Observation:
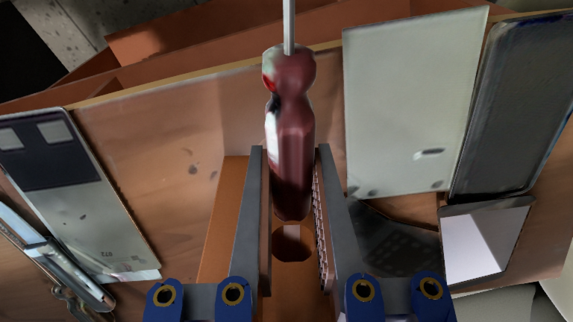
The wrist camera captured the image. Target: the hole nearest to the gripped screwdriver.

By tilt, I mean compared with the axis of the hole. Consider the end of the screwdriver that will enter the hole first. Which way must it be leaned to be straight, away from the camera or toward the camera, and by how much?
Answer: Toward the camera, 12°
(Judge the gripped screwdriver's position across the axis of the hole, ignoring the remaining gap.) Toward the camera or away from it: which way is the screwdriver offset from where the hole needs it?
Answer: Away
